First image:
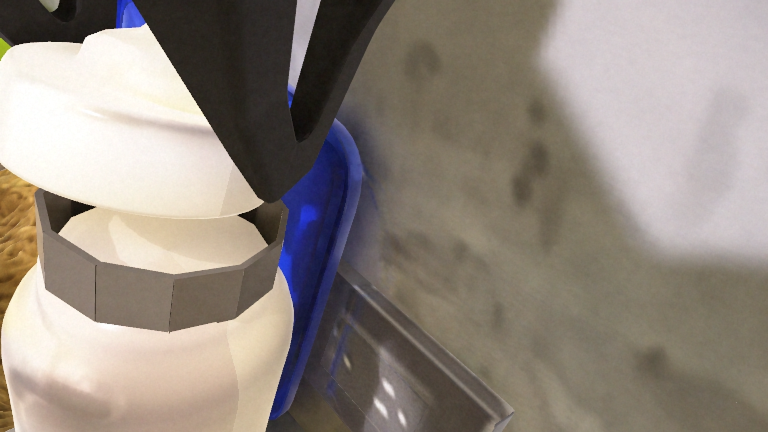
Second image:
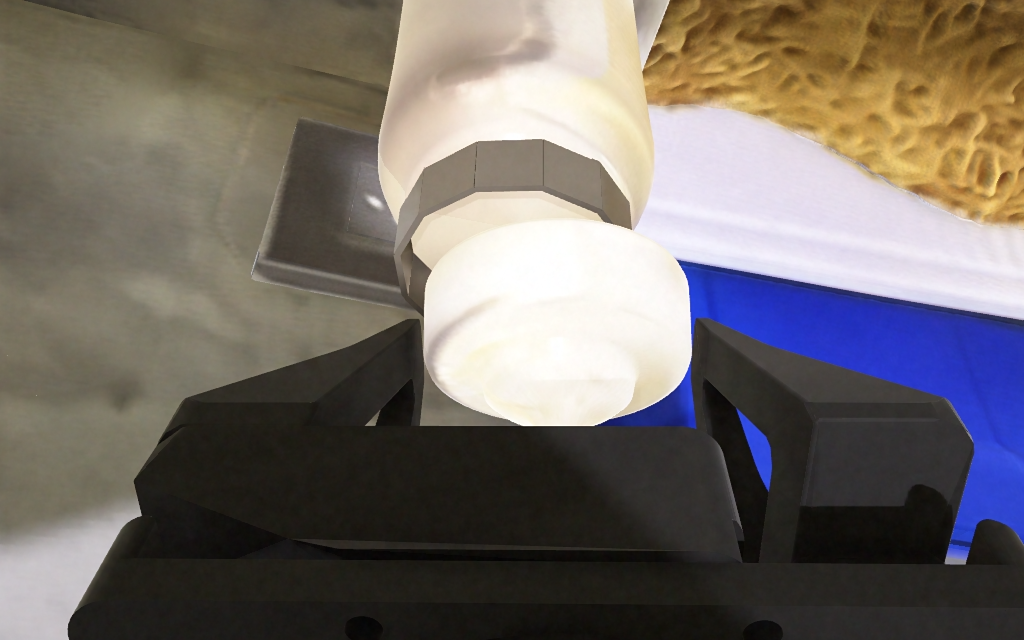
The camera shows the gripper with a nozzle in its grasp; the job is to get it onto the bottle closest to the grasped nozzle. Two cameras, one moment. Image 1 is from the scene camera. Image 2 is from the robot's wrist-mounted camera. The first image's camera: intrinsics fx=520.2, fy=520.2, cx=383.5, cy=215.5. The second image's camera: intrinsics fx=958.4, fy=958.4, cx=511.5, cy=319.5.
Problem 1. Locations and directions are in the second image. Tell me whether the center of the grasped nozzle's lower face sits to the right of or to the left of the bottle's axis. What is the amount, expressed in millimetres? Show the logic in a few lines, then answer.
Leading end at (556, 295), bottle at (514, 275)
Gap along the axis ≈ 5.5 mm
Pushed straight on, it lands at (556, 275)
Its miss has a component of 42.4 px to the right
Scale that way ≈ 4.8 px/mm
Offset = 42.4 / 4.8 = 8.8 mm
Answer: right, 8.8 mm

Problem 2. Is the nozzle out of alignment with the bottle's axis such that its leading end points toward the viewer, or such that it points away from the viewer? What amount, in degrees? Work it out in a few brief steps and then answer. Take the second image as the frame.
If it were straight, the nozzle would be seen about 48° from end-on
It's seen about 60° from end-on
Its back end leans 60 - 48 = 12° away from the viewer, so its leading end points toward the viewer
Answer: toward, 12 degrees
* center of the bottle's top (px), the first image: (173, 201)
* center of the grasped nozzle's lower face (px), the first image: (146, 161)
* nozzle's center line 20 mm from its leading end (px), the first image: (167, 72)
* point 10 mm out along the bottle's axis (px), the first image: (178, 161)
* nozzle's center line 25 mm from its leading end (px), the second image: (558, 408)
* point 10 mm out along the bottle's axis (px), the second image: (513, 311)
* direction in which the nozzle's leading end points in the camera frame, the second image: [0.01, -0.88, 0.48]
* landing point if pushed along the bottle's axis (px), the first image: (145, 183)
